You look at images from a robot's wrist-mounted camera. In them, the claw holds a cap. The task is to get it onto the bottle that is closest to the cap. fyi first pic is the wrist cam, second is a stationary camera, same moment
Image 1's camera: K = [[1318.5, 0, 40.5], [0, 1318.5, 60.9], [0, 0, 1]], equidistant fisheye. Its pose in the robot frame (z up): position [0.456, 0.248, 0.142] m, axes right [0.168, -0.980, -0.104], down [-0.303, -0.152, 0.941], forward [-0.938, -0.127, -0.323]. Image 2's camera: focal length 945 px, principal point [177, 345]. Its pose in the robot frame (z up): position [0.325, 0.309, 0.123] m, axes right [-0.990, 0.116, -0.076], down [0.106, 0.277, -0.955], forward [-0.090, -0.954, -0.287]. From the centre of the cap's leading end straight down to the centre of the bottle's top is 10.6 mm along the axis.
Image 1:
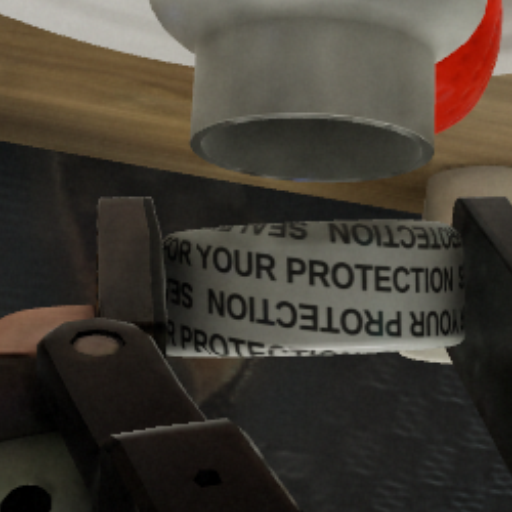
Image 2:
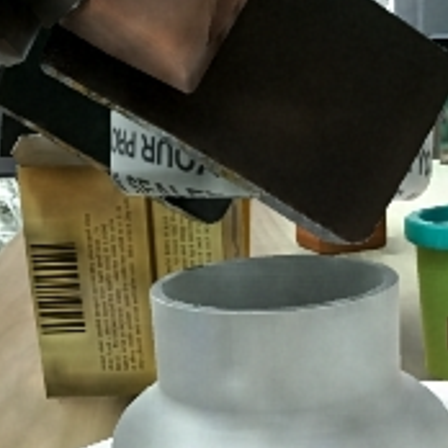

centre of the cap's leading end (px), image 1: [307, 231]
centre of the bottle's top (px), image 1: [311, 152]
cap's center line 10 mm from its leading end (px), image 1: [309, 309]
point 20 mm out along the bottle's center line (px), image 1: [303, 304]
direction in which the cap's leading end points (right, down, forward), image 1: [-0.01, -0.98, 0.20]
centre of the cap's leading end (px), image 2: [267, 198]
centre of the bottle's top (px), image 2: [272, 279]
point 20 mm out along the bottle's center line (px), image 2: [264, 121]
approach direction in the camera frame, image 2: [0.08, 0.95, 0.29]
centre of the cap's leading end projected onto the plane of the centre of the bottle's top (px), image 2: [271, 279]
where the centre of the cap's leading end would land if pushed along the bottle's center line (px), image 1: [311, 151]
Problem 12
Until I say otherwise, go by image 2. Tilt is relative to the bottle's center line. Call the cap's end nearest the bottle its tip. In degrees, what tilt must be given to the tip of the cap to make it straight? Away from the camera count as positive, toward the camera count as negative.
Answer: +9°
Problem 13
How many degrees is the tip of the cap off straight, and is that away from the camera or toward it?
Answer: 9°, toward the camera
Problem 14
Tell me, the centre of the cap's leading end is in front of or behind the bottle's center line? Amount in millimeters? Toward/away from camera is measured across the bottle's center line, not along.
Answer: 0.1 mm in front
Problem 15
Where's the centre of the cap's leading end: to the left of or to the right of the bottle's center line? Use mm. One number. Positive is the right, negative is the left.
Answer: 0.0
